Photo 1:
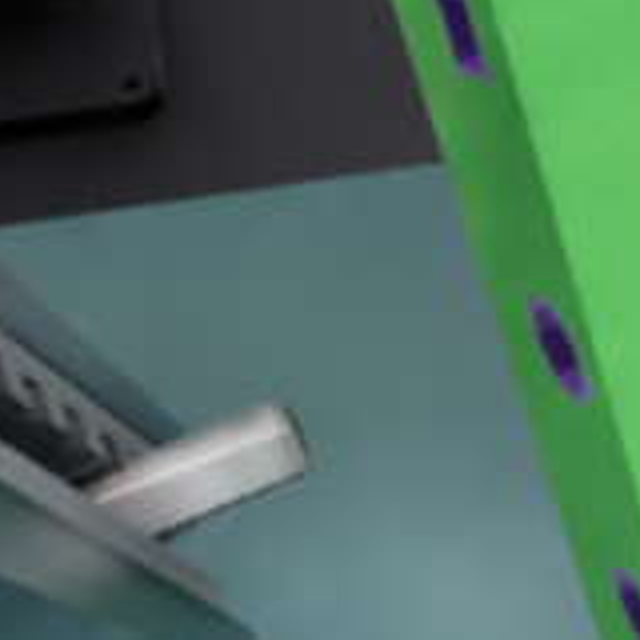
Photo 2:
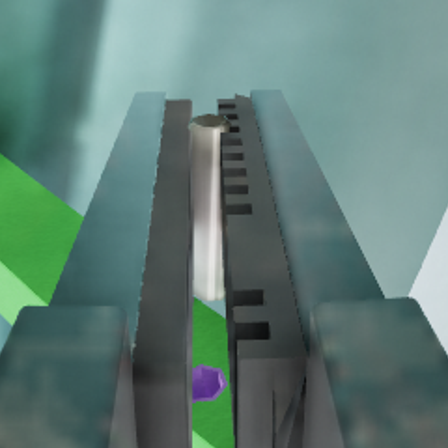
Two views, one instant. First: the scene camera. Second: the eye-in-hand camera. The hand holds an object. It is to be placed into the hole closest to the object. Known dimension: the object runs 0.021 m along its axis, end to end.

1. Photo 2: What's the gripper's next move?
Swing the object's tail end 6.5 deg left and 9.1 deg towards the camera, pivoting on its leading end. Move the object 2.9 mm left and 2.0 mm towards the camera. Then guide it straight in.
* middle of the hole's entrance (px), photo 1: (558, 350)
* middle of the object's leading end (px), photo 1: (299, 434)
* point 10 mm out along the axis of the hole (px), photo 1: (376, 433)
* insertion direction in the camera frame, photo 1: [0.90, -0.41, 0.14]
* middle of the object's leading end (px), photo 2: (211, 292)
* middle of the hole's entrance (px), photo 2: (201, 383)
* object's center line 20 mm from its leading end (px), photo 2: (209, 129)
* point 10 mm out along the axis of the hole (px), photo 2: (191, 327)
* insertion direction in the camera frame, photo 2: [0.11, 0.89, 0.45]
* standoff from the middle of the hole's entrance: 13.2 mm
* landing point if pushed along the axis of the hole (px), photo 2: (223, 368)
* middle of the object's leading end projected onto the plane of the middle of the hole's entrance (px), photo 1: (531, 329)

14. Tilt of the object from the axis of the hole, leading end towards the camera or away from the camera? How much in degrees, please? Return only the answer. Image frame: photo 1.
towards, 11.1 deg

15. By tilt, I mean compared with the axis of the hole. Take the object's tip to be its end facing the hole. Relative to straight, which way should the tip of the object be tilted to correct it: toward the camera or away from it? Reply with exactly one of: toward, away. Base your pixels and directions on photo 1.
away

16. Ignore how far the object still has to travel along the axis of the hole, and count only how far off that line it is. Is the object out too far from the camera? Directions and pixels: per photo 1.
Yes
